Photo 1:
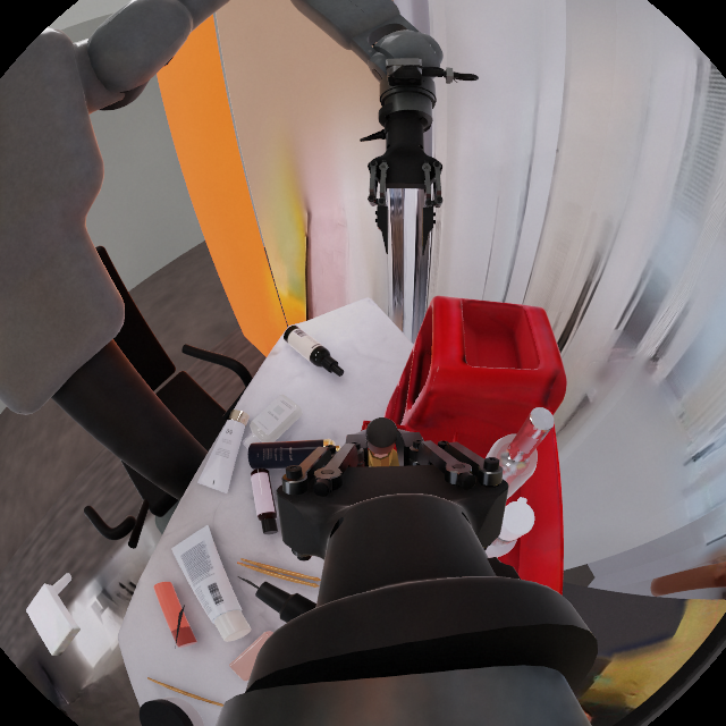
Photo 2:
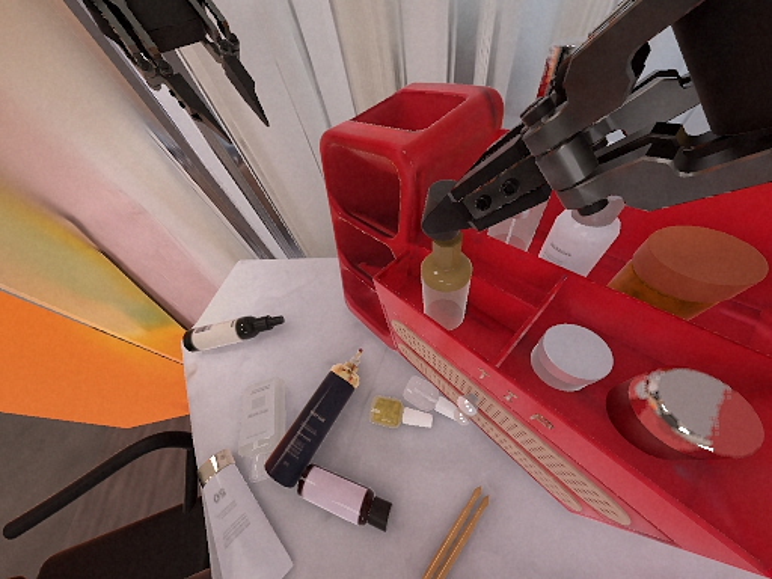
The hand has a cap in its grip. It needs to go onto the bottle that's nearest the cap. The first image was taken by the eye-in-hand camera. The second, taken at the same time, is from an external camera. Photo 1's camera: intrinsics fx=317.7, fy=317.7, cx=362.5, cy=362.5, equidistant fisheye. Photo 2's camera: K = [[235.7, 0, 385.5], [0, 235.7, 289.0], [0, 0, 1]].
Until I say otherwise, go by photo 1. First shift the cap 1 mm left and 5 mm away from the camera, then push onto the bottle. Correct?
Not yet. That move goes the wrong way. Tilt the cap's top 2.8° left and 13.0° away from the camera, pivoting on its lower end. Shift the cap 1 mm left and 5 mm towards the camera. Then guide it straight on.
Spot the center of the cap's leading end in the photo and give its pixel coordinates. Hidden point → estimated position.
(380, 440)
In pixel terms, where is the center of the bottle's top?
(380, 449)
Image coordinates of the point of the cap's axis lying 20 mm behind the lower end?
(381, 433)
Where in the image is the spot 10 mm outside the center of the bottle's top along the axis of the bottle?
(379, 443)
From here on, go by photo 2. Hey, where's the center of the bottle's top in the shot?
(447, 237)
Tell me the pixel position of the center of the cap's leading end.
(439, 227)
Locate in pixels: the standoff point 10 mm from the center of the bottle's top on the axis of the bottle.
(448, 222)
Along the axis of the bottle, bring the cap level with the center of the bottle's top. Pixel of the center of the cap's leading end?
(439, 233)
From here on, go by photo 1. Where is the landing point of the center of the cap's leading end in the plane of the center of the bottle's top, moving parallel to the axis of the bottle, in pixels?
(381, 443)
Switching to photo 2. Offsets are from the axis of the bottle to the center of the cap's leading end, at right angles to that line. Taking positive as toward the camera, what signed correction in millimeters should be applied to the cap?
+3 mm
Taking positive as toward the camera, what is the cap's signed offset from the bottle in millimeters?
-3 mm
